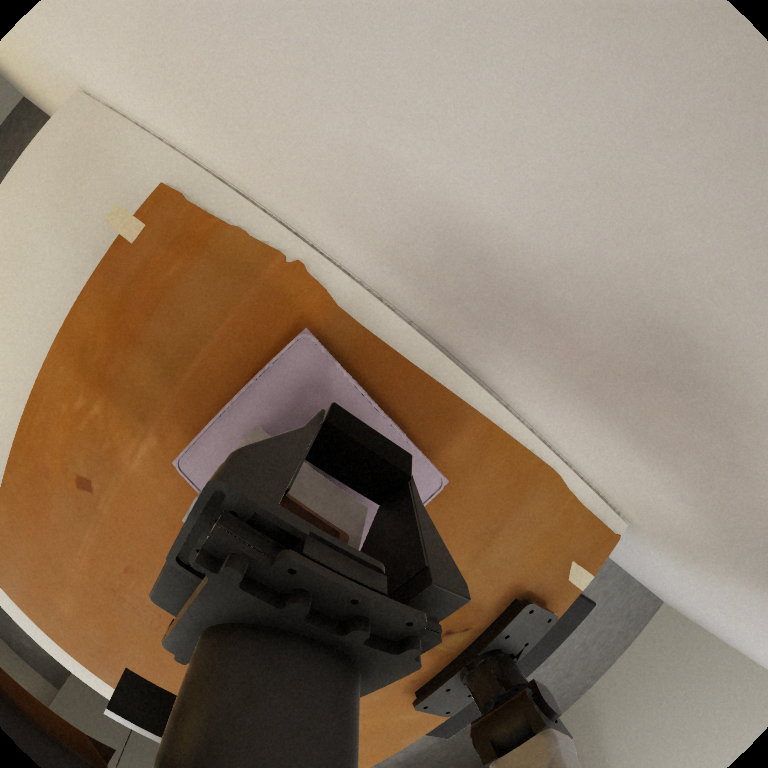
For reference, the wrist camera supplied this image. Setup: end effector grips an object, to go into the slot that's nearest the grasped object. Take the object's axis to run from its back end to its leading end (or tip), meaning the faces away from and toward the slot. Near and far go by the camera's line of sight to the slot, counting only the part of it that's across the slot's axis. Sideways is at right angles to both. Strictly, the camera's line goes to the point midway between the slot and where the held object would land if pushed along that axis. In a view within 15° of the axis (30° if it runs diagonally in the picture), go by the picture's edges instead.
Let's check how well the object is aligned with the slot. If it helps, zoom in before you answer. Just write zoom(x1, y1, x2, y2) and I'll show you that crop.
zoom(200, 380, 420, 600)
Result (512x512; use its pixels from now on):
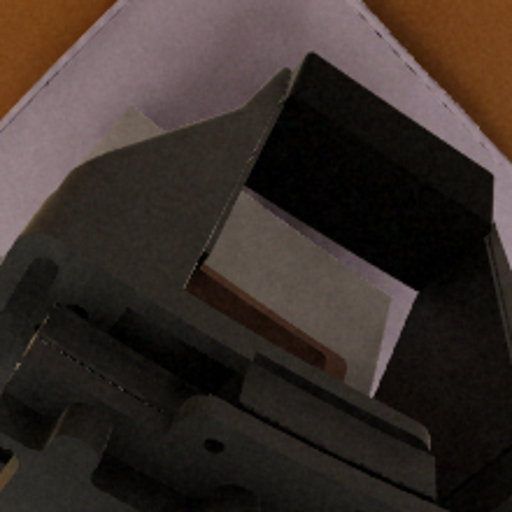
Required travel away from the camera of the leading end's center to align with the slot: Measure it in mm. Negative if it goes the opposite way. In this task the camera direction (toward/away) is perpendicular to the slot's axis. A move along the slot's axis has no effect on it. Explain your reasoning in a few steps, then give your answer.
Leading end at (333, 210), slot at (219, 326)
Gap along the axis ≈ 27.1 mm
Pushed straight in, it lands at (268, 273)
Its miss has a component of 71.3 px away from the camera
Scale that way ≈ 2.99 px/mm
Offset = 71.3 / 2.99 = 23.8 mm
=> -23.8
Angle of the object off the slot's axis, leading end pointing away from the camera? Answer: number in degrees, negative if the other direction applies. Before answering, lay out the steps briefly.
If it were straight, the object would be seen about 55° from end-on
It's seen about 51° from end-on
Its back end leans 55 - 51 = 4° toward the camera, so its leading end points away from the camera
=> 4
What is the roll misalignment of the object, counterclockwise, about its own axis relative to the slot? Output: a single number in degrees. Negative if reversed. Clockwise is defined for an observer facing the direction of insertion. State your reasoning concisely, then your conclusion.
Across its leading end, its midline runs from (237, 148) to (423, 265)
Matched to the slot, that would run from (240, 143) to (422, 271)
So it's rolled about 4° counterclockwise
=> 4
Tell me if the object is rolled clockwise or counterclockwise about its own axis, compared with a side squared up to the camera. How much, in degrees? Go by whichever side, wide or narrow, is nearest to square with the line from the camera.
counterclockwise, 19°
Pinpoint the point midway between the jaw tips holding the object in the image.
(376, 160)
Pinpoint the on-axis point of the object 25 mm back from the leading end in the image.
(399, 142)
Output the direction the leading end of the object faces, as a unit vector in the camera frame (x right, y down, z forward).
[-0.61, 0.68, 0.40]
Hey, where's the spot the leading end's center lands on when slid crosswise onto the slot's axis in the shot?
(286, 261)
